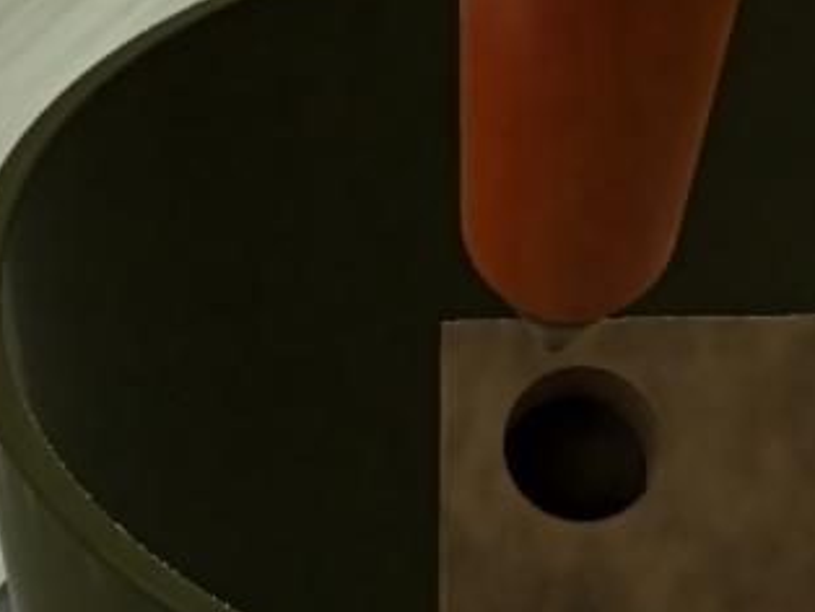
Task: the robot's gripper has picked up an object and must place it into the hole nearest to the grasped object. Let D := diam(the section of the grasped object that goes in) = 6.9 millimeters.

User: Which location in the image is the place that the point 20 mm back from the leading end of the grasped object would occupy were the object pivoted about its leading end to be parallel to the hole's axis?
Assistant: (571, 264)
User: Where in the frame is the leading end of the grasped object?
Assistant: (554, 341)
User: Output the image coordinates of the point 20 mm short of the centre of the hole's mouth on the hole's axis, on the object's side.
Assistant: (600, 392)
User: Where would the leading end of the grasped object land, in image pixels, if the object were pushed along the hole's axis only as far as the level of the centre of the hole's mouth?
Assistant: (536, 418)
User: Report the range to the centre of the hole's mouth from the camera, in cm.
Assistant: 17.8 cm
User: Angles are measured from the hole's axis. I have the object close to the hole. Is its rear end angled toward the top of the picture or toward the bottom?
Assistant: Top
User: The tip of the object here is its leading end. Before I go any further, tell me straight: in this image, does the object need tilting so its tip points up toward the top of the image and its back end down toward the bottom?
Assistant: Yes
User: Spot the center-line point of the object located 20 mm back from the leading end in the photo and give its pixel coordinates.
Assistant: (567, 235)
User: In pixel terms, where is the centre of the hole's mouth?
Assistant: (582, 443)
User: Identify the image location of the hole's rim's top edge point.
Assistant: (582, 365)
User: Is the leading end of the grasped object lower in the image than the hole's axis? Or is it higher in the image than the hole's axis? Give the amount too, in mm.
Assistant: Higher, 1.9 mm
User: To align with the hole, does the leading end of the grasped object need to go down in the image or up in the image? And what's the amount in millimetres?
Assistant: Down, 1.9 mm
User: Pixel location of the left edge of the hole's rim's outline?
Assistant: (503, 442)
